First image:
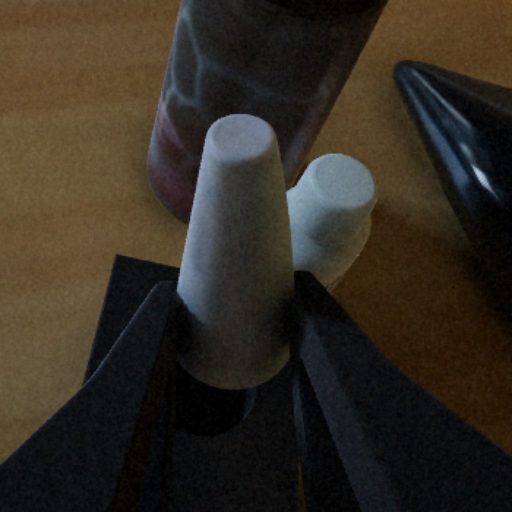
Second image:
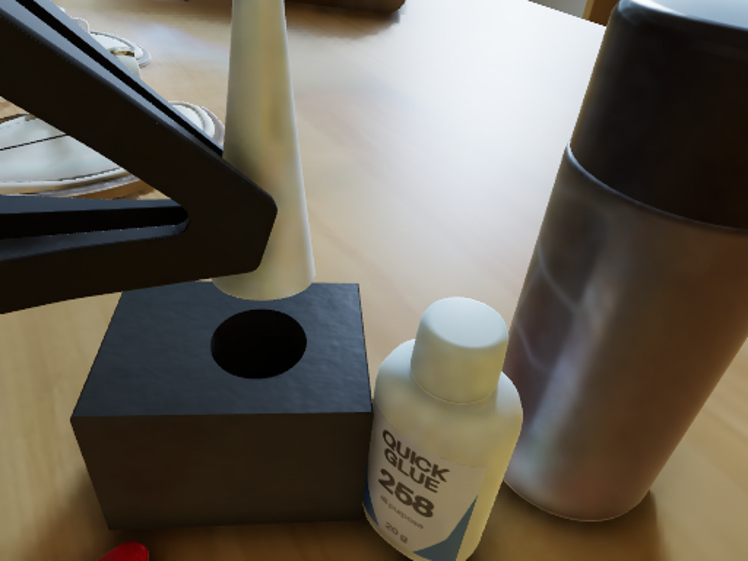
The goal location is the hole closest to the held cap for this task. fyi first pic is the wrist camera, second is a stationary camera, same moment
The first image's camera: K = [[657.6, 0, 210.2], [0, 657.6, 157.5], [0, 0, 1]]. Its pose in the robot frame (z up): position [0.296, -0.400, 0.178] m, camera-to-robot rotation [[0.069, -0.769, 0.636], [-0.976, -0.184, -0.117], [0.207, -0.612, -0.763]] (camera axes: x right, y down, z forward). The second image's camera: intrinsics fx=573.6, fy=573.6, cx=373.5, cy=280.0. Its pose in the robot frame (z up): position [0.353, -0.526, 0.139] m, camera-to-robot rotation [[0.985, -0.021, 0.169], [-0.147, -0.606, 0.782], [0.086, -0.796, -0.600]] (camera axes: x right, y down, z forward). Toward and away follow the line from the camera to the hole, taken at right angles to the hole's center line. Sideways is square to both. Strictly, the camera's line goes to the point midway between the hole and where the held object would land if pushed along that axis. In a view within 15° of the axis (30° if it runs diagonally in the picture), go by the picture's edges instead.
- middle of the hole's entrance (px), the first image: (201, 380)
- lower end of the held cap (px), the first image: (231, 334)
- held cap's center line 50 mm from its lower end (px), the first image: (239, 168)
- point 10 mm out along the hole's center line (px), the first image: (210, 362)
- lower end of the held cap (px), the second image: (263, 277)
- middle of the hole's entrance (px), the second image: (259, 341)
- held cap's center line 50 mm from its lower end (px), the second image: (258, 25)
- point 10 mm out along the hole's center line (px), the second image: (257, 309)
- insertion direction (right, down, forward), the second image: [-0.09, 0.80, 0.60]
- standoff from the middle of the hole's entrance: 21 mm
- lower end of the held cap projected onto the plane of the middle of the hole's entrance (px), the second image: (266, 346)
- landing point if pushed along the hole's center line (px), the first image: (209, 373)

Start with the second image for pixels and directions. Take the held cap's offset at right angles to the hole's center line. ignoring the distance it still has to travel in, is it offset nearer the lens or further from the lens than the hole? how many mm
nearer the lens, 2 mm

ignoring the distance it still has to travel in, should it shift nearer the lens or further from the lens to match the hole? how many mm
further from the lens, 2 mm

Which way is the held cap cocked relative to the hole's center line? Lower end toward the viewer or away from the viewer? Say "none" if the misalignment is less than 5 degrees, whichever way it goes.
toward

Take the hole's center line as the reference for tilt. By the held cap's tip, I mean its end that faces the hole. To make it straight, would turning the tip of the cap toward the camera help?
No

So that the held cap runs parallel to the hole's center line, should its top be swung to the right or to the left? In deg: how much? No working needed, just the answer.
left, 1 degree
